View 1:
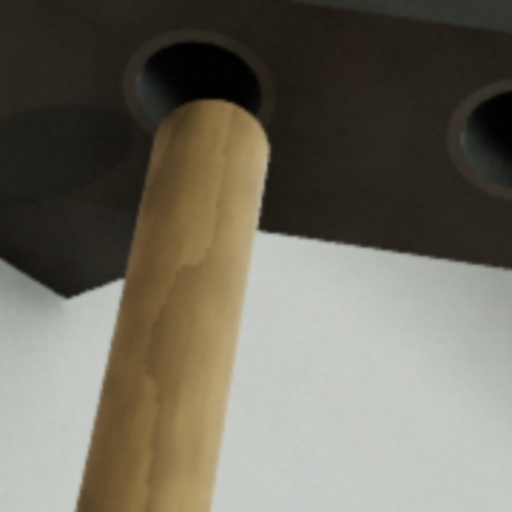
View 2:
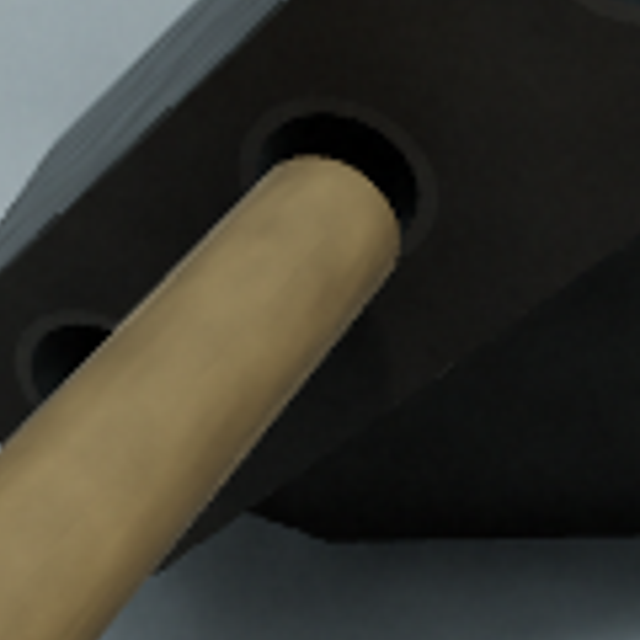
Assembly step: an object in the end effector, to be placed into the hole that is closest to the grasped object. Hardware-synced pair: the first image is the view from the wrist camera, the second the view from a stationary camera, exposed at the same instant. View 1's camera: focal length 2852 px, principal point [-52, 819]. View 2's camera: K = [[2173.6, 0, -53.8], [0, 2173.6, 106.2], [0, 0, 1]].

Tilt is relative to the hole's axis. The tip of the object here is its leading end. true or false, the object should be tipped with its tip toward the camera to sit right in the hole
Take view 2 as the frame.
true
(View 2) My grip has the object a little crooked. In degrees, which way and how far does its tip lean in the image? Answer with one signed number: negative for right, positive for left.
-9°
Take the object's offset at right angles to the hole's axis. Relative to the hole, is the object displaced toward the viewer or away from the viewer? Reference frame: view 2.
Toward the viewer
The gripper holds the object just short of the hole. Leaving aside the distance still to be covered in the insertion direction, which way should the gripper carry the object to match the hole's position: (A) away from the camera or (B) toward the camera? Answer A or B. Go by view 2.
A
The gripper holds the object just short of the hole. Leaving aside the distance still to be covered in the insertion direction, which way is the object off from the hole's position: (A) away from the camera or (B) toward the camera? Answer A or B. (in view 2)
B
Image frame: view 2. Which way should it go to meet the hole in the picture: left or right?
Left
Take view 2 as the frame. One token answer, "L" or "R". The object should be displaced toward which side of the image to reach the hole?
L
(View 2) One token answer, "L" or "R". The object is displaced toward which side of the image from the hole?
R
